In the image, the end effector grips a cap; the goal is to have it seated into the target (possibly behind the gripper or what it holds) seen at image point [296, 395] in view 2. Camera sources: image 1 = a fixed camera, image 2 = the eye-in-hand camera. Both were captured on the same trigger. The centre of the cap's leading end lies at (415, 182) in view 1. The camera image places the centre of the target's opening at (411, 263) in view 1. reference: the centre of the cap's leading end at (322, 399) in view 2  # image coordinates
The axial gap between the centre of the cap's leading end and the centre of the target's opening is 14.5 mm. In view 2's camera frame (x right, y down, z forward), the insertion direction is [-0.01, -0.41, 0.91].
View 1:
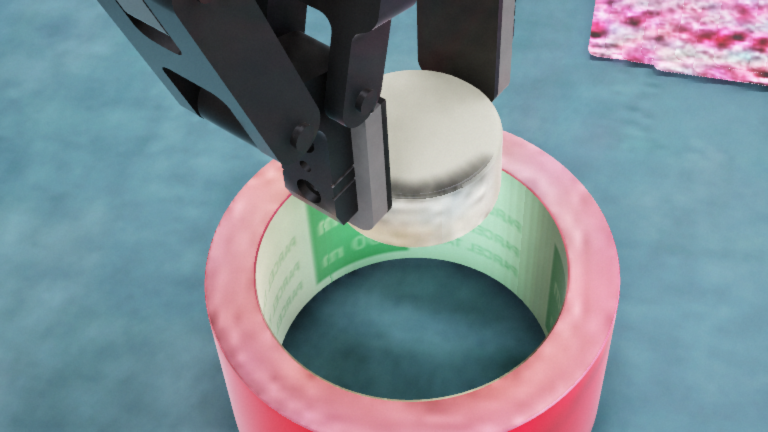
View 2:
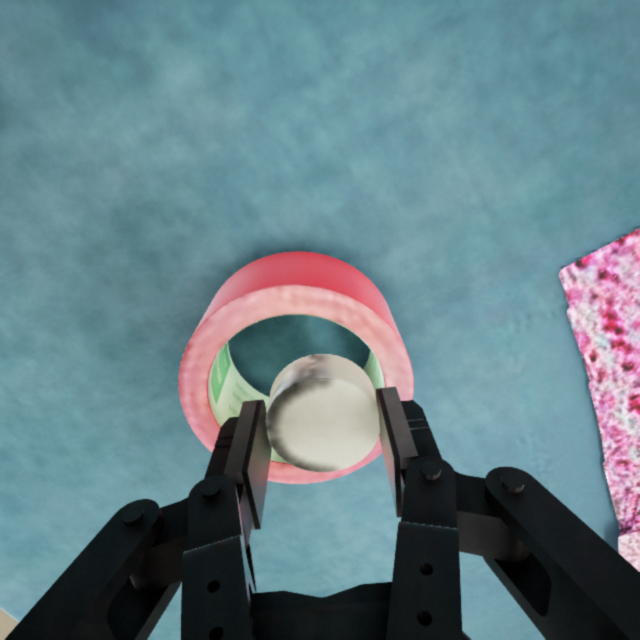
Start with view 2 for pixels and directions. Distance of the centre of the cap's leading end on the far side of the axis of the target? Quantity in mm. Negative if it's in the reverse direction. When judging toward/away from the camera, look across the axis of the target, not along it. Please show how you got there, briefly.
View 2: leading end at (322, 399), target at (296, 395)
View 1: leading end at (415, 182), target at (411, 263)
Let g be the gap along the axis, d the offset away from view 2's camera, and s the offset to the right in view 2
s ≈ 10.4 mm
In view 2 it looks 0.8 mm out along the axis: 0.56 g + 0.83 d - 0.04 s = 0.8
In view 1 it looks 19.2 mm out along the axis: 0.6 g - 0.57 d + 0.56 s = 19.2
Solving: g = 14.4 mm, d = -8.3 mm
=> -8.3
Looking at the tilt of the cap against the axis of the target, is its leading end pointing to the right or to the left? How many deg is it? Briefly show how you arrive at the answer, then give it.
Leading end at (322, 399)
10 mm back along its center line: (322, 414)
If it were straight, that would be at (322, 415)
The difference has a component of 0.1 px to the left
At about 2.73 px/mm, that's 0.1 / 2.73 = 0.0 mm
Its back end leans asin(0.0 / 10) = 0° that way
=> 0°
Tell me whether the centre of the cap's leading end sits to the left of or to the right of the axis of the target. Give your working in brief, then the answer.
Leading end at (322, 399), target at (296, 395)
Gap along the axis ≈ 14.5 mm
Pushed straight in, it lands at (321, 379)
Its miss has a component of 24.7 px to the right
Scale that way ≈ 2.37 px/mm
Offset = 24.7 / 2.37 = 10.4 mm
=> right
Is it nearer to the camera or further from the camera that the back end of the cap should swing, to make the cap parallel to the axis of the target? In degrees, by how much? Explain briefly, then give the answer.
Leading end at (322, 399)
10 mm back along its center line: (322, 414)
If it were straight, that would be at (322, 415)
The difference has a component of 0.4 px nearer to the camera
At about 2.25 px/mm, that's 0.4 / 2.25 = 0.2 mm
Its back end leans asin(0.2 / 10) = 1° that way, so its leading end points further from the camera
=> further, 1°
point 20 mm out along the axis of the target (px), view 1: (409, 211)
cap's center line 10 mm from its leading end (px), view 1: (414, 154)
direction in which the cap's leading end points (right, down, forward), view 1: [0.05, 0.63, 0.77]
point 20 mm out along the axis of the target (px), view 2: (294, 425)
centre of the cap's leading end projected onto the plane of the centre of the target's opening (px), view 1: (416, 220)
